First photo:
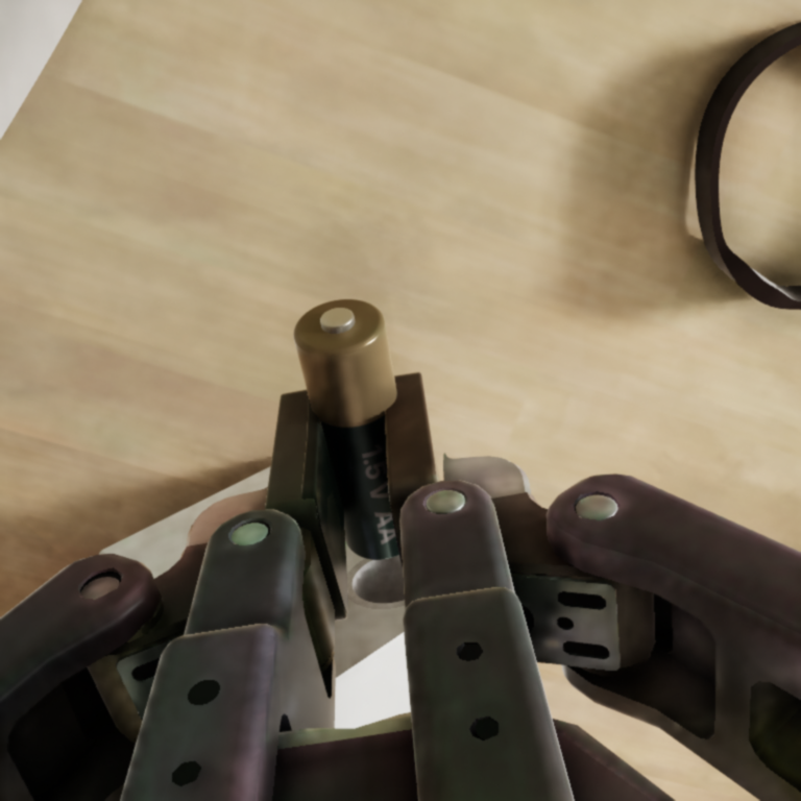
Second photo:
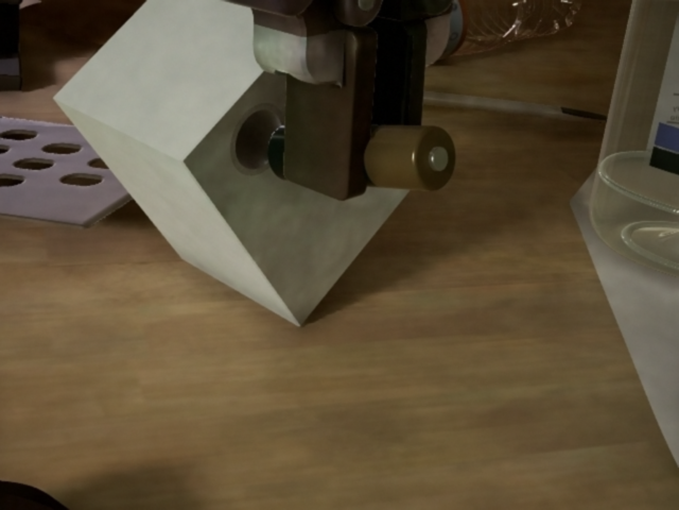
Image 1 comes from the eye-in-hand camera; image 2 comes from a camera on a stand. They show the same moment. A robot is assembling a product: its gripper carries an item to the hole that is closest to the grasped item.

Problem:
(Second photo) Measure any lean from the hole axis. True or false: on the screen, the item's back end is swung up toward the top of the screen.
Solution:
True
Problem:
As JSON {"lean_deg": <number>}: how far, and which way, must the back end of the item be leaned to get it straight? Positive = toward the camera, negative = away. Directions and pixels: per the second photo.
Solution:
{"lean_deg": -9}
